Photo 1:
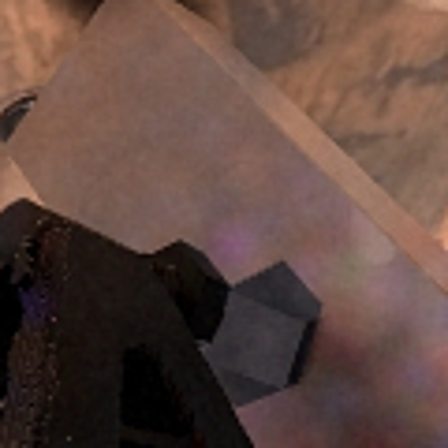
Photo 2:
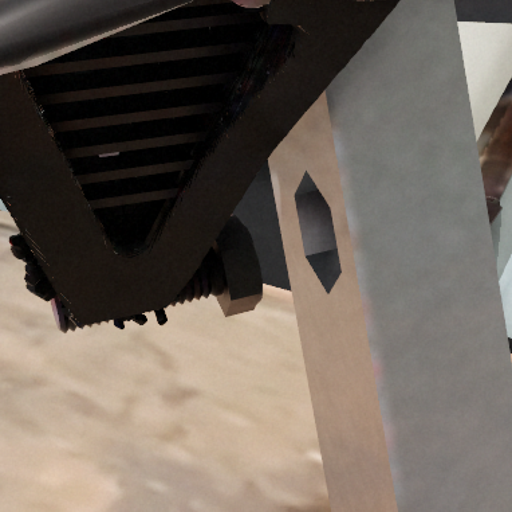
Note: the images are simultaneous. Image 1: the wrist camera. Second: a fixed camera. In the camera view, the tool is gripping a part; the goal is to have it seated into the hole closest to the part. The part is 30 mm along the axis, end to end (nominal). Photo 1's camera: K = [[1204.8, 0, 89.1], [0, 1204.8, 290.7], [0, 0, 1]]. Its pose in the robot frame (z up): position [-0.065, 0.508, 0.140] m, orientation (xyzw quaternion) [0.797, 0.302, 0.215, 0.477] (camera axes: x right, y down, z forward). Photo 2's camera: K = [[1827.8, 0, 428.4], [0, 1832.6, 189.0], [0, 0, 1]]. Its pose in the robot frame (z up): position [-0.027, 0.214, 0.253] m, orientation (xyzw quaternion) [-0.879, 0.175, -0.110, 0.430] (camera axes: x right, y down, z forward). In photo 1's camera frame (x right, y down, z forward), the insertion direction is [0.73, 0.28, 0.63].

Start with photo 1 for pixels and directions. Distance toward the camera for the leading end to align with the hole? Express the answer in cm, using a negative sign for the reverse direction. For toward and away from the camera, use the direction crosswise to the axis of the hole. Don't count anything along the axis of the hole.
+0.20
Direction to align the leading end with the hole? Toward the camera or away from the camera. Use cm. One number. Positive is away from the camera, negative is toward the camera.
-0.20
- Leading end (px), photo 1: [188, 309]
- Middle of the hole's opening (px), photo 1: [260, 333]
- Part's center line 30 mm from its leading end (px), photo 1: [10, 228]
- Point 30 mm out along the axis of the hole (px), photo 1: [95, 268]
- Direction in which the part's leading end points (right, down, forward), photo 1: [0.71, 0.31, 0.63]
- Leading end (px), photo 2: [249, 261]
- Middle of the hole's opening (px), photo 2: [317, 232]
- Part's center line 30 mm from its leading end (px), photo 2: [55, 309]
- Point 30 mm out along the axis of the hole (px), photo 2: [129, 277]
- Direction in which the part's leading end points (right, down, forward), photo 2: [0.92, -0.22, 0.31]
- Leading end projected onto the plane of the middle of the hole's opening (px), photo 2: [321, 244]
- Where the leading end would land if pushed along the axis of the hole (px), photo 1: [248, 332]
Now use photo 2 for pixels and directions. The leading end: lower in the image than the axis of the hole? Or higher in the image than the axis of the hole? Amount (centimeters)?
Lower, 0.19 cm
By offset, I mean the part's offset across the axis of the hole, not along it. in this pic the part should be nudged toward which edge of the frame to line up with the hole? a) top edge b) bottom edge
a
